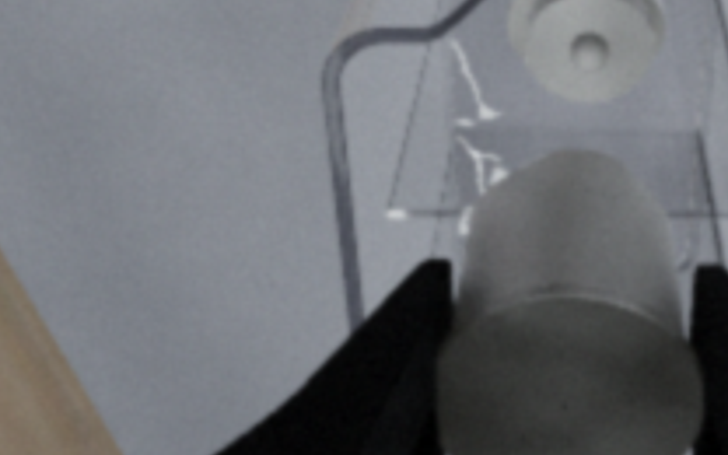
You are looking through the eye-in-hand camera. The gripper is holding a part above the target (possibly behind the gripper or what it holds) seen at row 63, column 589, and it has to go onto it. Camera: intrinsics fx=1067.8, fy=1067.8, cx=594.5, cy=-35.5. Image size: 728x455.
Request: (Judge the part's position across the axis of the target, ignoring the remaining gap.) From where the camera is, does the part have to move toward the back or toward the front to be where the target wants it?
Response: front
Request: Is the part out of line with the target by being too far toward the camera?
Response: No
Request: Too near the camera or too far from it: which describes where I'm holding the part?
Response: Too far from it.
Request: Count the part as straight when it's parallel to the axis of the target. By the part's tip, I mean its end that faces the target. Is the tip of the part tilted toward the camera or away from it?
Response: away
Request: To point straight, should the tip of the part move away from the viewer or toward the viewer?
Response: toward
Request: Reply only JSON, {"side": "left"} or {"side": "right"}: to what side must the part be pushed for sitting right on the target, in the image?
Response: {"side": "right"}
